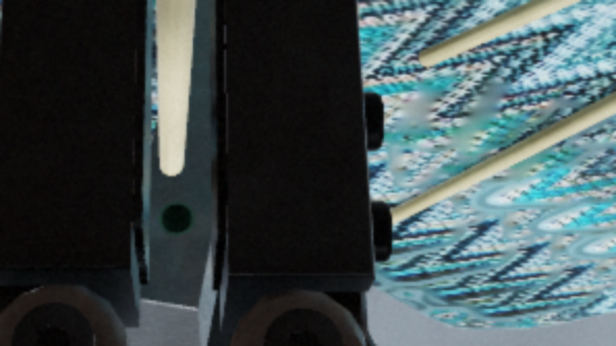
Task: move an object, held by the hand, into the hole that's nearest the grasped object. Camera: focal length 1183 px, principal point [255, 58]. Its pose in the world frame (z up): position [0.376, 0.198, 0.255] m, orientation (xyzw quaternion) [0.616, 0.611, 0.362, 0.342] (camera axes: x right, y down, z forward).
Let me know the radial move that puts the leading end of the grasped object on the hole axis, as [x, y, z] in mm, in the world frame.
[0.0, 0.0, 2.1]
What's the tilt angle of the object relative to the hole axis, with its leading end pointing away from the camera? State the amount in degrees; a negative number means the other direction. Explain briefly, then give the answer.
If it were straight, the object would be seen about 25° from end-on
It's seen about 14° from end-on
Its back end leans 25 - 14 = 11° towards the camera, so its leading end points away from the camera
Answer: 11
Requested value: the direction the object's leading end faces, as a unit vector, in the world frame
[0.98, -0.06, -0.20]
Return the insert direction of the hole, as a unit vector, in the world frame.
[1.00, -0.01, 0.00]
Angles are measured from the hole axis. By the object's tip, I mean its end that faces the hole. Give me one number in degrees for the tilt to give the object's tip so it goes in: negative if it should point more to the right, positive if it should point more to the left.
-2°
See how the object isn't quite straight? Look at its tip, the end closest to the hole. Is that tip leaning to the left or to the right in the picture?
Left
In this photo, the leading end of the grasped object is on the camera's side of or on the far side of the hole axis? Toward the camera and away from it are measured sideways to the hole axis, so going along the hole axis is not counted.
far side
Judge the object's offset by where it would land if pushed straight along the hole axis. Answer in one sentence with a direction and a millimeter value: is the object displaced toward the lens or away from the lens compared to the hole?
It is displaced 2.1 mm away from the lens.
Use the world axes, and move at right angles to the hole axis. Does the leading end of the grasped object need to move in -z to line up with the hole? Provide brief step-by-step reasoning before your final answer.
Move right ≈ -0.2 mm, along [0.01, 0.99, -0.10]
Move away from the camera ≈ -2.1 mm, along [0.00, -0.10, -0.99]
z: -0.2 × -0.1 + -2.1 × -0.99 = 2.1 mm
Answer: no
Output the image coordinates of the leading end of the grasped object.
[171, 165]
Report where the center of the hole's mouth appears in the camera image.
[176, 218]
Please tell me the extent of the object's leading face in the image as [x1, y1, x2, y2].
[159, 153, 183, 176]
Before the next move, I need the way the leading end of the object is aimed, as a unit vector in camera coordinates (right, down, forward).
[-0.07, 0.33, 0.94]
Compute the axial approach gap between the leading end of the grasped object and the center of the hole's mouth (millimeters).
29.7 mm
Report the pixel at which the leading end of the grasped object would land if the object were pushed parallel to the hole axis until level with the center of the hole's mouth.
[176, 211]
